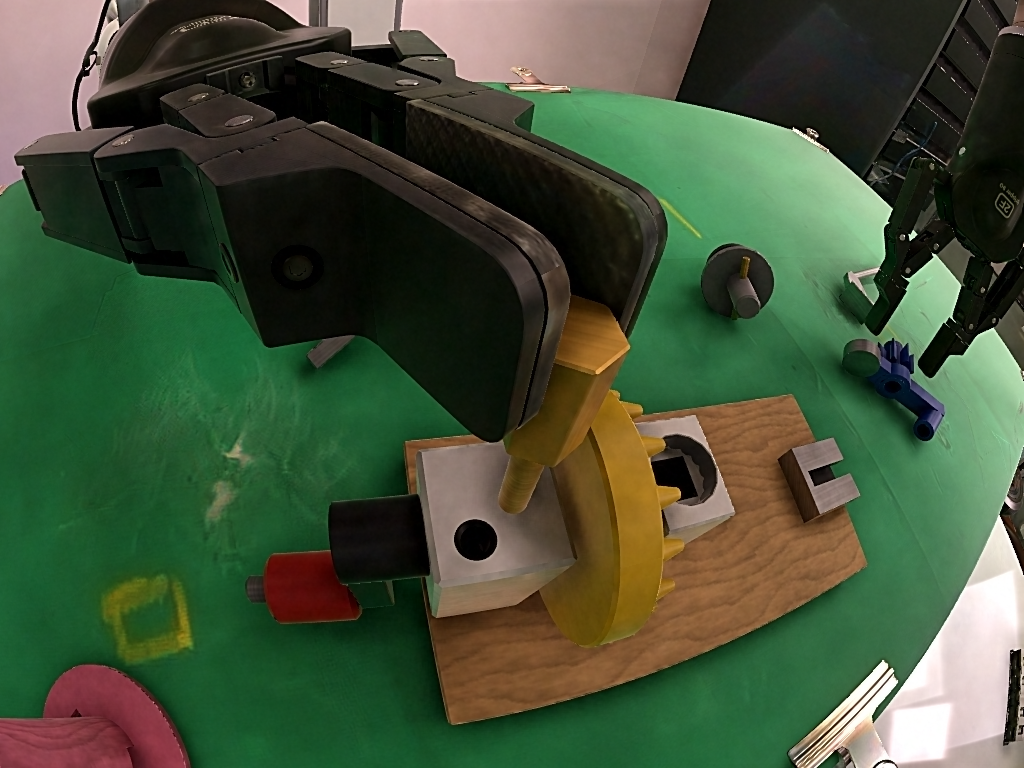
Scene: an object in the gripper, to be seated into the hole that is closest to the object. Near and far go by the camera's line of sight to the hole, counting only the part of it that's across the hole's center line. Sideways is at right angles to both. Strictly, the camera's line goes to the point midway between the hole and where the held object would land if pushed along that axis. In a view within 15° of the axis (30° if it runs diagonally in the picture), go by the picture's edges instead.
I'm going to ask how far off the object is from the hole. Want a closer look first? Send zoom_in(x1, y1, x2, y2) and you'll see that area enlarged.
zoom_in(410, 400, 590, 580)
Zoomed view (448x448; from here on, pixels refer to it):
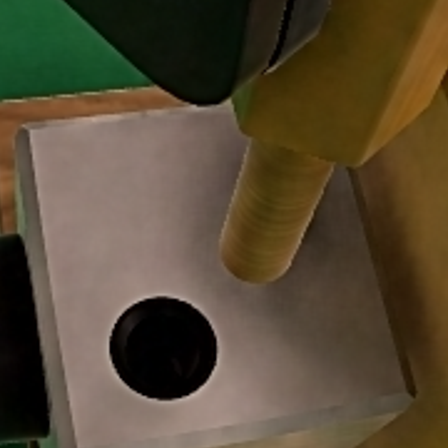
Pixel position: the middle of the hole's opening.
(163, 348)
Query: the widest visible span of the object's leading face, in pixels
74 px
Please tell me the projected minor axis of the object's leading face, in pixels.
66 px
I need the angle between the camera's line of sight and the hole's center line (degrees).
16°
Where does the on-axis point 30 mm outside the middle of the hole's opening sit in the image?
(223, 191)
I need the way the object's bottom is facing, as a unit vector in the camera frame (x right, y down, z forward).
[-0.15, 0.61, 0.78]
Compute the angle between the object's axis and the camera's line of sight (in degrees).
25°
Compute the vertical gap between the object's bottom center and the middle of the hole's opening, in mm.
10 mm
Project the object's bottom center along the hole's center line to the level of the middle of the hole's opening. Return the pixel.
(231, 299)
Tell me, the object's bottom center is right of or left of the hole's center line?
Right
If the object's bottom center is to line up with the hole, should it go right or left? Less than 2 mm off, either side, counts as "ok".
Left
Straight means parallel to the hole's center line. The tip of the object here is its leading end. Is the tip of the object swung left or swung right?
It's swung right.
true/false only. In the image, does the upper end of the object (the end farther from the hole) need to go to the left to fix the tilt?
false
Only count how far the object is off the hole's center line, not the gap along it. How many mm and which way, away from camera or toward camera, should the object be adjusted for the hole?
6 mm toward the camera.
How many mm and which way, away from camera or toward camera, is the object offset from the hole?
6 mm away from the camera.
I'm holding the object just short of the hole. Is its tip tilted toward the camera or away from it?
Toward the camera.
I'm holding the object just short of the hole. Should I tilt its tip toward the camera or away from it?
Away from the camera.
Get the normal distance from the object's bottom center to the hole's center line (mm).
6 mm
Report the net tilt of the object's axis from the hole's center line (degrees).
4°
